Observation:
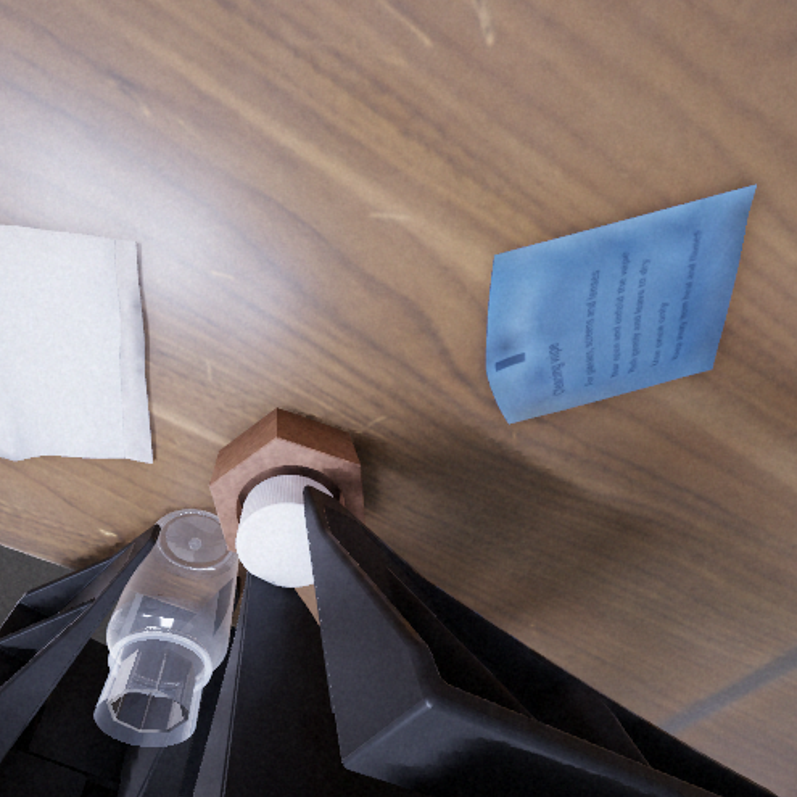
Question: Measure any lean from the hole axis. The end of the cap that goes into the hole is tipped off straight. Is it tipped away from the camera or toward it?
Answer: away

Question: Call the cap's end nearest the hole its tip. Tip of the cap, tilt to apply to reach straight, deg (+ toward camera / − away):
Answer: 2°

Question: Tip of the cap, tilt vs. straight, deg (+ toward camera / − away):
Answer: -2°

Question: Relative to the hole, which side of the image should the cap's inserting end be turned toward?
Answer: Left

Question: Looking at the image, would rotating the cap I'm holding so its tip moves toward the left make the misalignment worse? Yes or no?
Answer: No

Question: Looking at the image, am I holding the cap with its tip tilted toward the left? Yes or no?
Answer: No
